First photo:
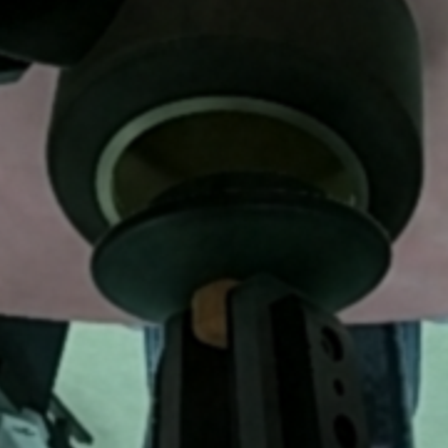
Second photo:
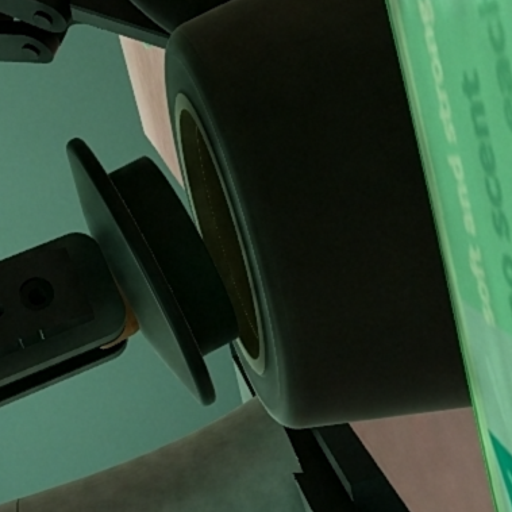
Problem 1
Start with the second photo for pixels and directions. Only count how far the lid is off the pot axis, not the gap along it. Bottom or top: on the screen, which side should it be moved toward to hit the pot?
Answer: top
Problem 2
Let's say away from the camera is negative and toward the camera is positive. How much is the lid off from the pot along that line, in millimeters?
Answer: +2 mm
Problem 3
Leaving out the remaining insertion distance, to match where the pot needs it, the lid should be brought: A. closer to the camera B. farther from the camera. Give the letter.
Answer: B
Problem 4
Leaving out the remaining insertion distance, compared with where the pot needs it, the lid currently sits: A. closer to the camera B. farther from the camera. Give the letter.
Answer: A
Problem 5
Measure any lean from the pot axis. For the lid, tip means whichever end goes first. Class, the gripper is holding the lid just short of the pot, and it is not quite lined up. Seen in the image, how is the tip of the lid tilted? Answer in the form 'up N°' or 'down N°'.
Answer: up 11.3°
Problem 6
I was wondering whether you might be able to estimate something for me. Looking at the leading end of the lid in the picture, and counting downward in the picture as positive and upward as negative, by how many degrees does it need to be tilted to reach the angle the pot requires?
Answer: +11.3°
